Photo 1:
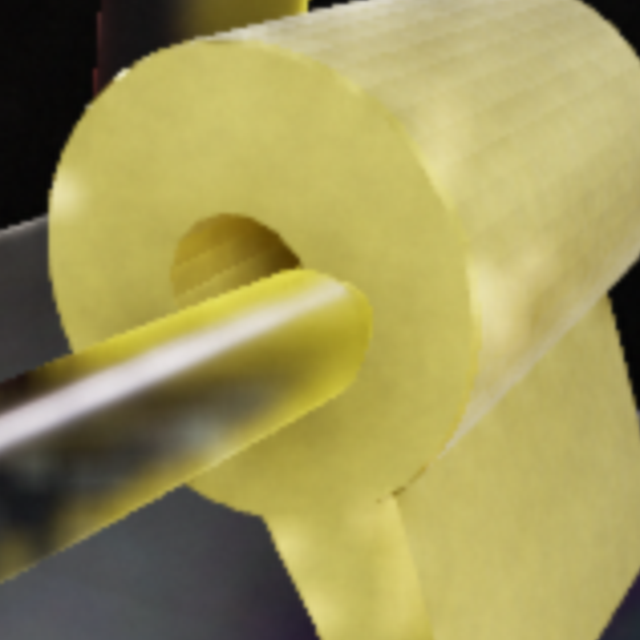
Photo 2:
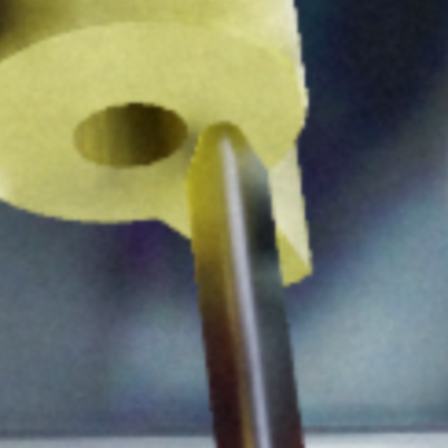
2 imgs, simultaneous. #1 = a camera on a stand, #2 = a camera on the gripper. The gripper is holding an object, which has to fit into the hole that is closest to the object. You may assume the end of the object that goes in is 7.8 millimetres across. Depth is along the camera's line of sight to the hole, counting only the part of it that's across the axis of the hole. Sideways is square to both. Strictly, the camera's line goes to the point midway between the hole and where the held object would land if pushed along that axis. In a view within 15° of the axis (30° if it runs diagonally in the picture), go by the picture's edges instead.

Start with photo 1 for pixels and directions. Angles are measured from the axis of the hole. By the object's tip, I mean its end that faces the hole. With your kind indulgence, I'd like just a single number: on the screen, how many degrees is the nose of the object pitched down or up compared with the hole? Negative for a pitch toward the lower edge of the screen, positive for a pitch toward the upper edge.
-4°
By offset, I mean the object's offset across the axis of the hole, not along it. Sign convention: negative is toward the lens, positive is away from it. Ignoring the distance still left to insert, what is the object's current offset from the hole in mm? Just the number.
-7.2
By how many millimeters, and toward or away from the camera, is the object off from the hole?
7.2 mm toward the camera.
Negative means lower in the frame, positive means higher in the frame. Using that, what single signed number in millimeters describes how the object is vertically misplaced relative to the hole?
-4.7 mm
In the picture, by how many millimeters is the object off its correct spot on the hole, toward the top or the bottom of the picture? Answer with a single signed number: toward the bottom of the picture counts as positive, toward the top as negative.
+4.7 mm
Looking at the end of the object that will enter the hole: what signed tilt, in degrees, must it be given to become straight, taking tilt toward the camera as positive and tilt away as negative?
3°
